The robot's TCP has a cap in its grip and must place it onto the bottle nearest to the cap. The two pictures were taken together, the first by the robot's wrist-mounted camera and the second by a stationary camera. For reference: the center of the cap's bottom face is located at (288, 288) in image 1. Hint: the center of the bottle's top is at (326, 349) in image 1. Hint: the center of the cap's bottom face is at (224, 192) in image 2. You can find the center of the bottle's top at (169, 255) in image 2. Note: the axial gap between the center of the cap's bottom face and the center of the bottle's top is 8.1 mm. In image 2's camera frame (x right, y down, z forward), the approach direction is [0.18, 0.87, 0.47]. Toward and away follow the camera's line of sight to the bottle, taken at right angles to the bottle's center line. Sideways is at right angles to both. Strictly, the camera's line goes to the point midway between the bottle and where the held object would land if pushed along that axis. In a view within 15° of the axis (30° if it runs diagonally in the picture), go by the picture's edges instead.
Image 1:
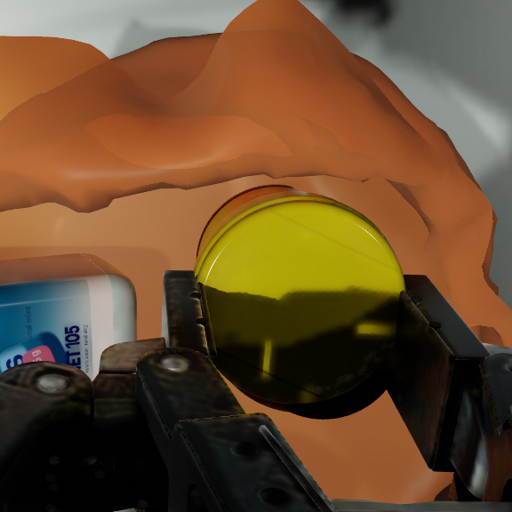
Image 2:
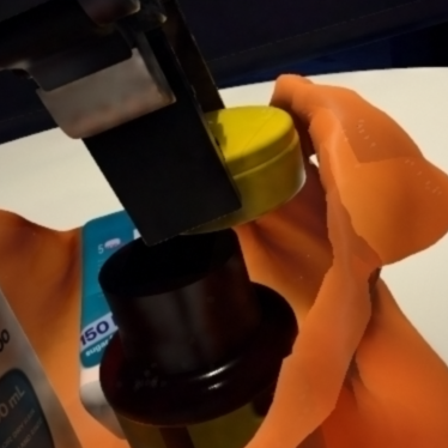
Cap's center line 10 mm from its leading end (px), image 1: (296, 301)
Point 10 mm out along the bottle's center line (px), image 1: (334, 363)
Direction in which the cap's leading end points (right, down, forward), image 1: [0.06, -0.28, 0.96]
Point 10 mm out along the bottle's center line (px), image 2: (156, 217)
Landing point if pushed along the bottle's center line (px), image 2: (233, 221)
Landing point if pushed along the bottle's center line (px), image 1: (283, 279)

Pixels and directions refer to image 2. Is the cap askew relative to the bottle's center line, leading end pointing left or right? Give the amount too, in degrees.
1 deg right

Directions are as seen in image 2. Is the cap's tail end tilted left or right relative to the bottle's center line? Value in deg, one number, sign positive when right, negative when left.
-1

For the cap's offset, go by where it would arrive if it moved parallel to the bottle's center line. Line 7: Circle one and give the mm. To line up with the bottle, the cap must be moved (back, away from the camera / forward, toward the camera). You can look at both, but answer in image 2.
Forward, toward the camera, 7.8 mm
